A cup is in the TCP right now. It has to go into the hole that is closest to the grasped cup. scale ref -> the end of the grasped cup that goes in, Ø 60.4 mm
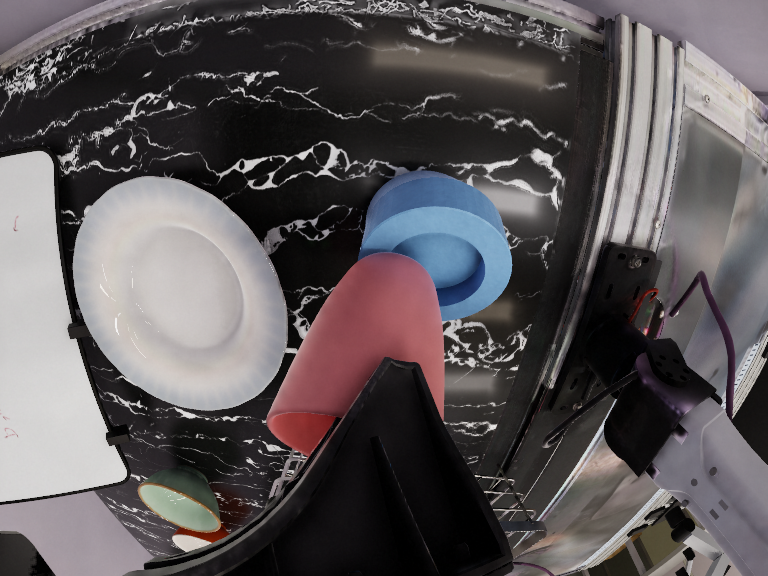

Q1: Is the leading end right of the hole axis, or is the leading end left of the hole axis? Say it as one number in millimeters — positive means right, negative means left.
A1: -25.9

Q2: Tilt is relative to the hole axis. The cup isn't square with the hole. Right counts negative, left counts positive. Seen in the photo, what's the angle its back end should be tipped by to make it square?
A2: -5°

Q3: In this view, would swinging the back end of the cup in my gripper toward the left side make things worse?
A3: Yes

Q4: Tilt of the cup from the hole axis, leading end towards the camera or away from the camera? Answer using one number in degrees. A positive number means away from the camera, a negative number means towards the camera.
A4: +1

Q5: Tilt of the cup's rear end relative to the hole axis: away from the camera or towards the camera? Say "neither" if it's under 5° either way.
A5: neither

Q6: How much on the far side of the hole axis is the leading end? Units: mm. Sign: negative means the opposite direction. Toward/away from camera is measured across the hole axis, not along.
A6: +8.4

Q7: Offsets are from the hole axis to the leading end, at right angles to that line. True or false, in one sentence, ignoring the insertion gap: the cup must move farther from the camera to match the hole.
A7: False, it must not move farther from the camera.
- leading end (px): (391, 282)
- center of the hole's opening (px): (434, 273)
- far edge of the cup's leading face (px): (391, 309)
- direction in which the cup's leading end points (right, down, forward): [0.18, -0.70, 0.69]
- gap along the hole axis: 1.9 mm
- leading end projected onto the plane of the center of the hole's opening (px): (392, 280)
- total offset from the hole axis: 27.3 mm
